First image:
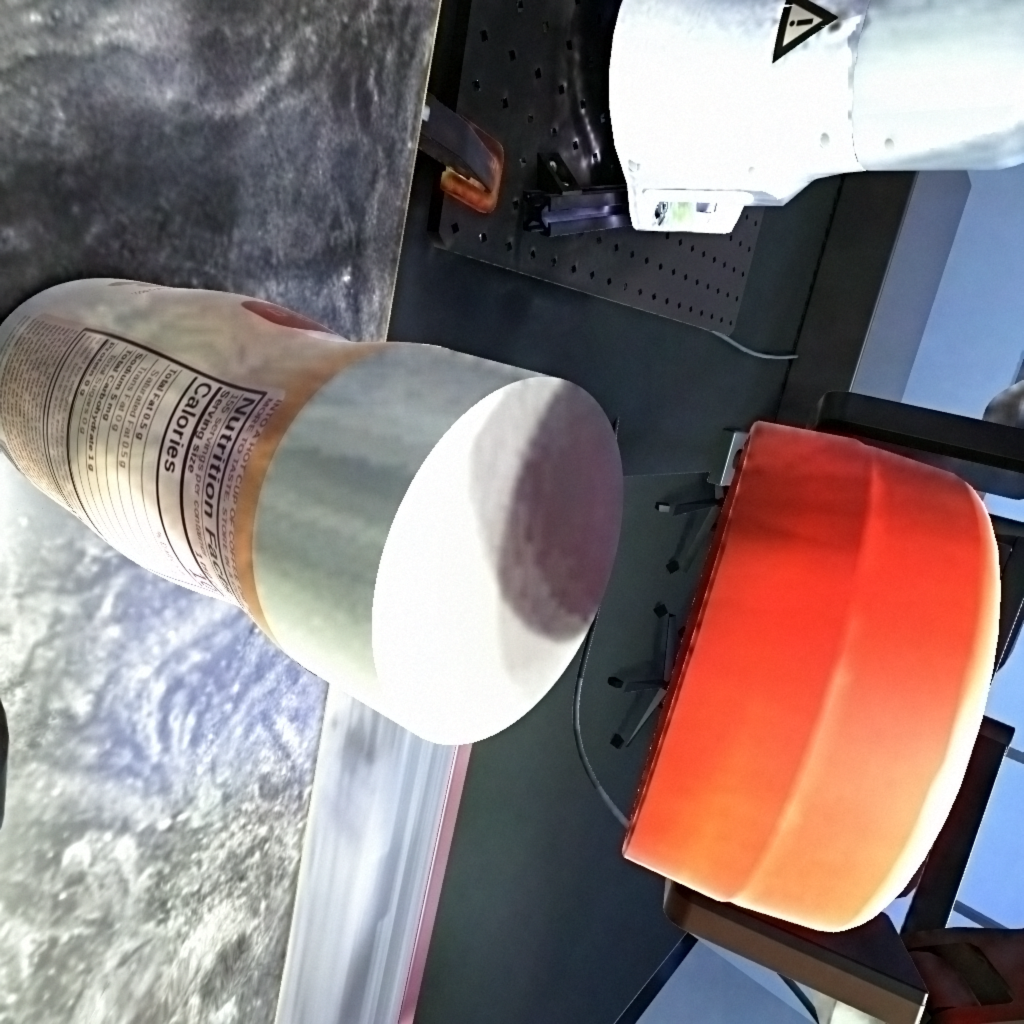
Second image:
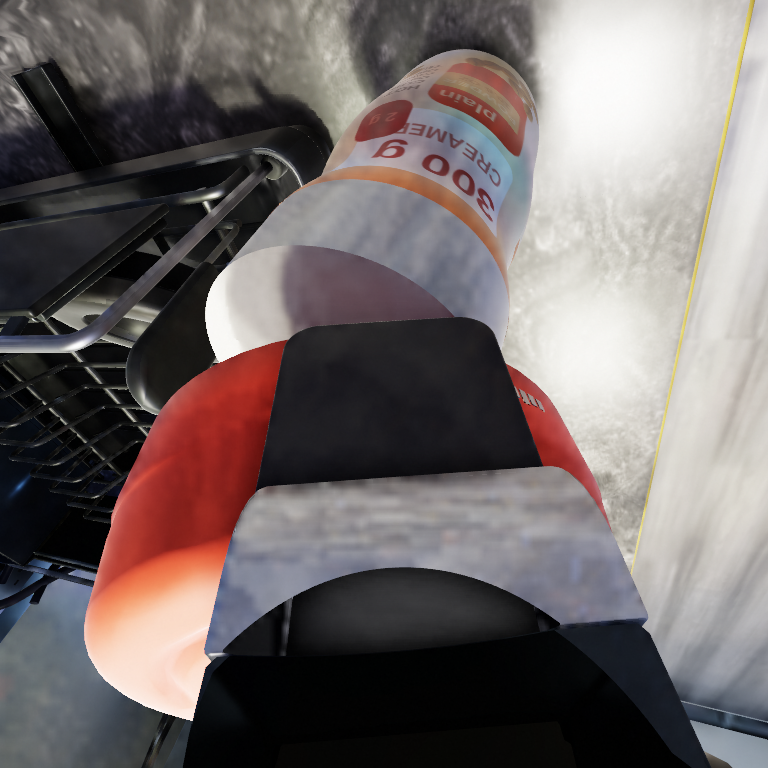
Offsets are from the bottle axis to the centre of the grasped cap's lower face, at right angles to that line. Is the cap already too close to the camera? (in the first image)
No

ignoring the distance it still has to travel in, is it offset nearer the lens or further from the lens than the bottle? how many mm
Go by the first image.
further from the lens, 14.2 mm

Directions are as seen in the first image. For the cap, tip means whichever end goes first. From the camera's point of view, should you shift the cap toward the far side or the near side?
The near side

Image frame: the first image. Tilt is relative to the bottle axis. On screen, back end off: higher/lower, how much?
Higher, 5.9°

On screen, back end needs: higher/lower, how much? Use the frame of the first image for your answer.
Lower, 5.9°

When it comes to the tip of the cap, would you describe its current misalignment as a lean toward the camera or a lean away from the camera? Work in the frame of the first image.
Toward

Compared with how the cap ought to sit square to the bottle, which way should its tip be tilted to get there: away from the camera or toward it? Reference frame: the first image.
Away from the camera
